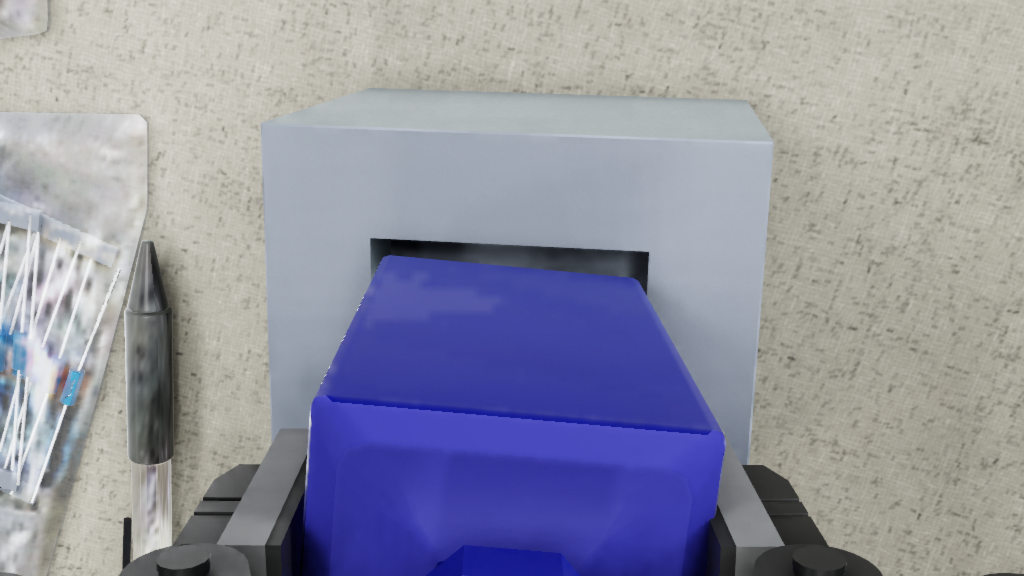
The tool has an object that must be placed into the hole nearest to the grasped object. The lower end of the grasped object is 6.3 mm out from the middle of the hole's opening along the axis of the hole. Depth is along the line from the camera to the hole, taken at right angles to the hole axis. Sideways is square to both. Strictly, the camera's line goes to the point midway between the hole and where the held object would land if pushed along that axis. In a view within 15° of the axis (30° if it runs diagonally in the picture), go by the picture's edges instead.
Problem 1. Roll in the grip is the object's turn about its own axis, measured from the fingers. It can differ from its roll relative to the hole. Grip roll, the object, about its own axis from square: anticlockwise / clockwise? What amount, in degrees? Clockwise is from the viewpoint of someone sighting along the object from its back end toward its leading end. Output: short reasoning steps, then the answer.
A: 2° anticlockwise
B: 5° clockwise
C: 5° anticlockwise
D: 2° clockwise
Across its leading end, its midline runs from (372, 377) to (625, 400)
Square in the fingers, that would run from (371, 389) to (625, 388)
So it's rolled about 5° clockwise
Answer: B
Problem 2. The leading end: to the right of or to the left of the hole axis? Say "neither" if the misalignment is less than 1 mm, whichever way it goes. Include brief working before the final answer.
Leading end at (499, 389), hole at (505, 378)
Gap along the axis ≈ 6.3 mm
Pushed straight in, it lands at (504, 377)
Its miss has a component of 1.1 px to the left
Scale that way ≈ 5.56 px/mm
Offset = 1.1 / 5.56 = 0.2 mm
Answer: neither
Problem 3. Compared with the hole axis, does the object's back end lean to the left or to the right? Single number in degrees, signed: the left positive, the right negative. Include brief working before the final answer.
Leading end at (499, 389)
50 mm back along its center line: (500, 504)
If it were straight, that would be at (446, 513)
The difference has a component of 46.4 px to the right
At about 7.53 px/mm, that's 46.4 / 7.53 = 6.2 mm
Its back end leans asin(6.2 / 50) = 7° that way, so its leading end points to the left
Answer: -7
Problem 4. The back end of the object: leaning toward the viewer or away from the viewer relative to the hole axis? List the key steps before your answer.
Leading end at (499, 389)
50 mm back along its center line: (500, 504)
If it were straight, that would be at (446, 513)
The difference has a component of 27.1 px toward the viewer
At about 6.84 px/mm, that's 27.1 / 6.84 = 4.0 mm
Its back end leans asin(4.0 / 50) = 5° that way, so its leading end points away from the viewer
Answer: Toward
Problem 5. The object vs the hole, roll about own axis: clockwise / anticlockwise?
Clockwise
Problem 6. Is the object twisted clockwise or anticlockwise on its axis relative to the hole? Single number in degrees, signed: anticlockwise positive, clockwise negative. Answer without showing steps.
-4
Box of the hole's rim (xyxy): [369, 237, 650, 514]
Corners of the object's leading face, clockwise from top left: (381, 253), (640, 277), (610, 517), (363, 496)
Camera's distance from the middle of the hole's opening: 20.9 cm
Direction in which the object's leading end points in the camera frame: [-0.01, -0.22, 0.98]
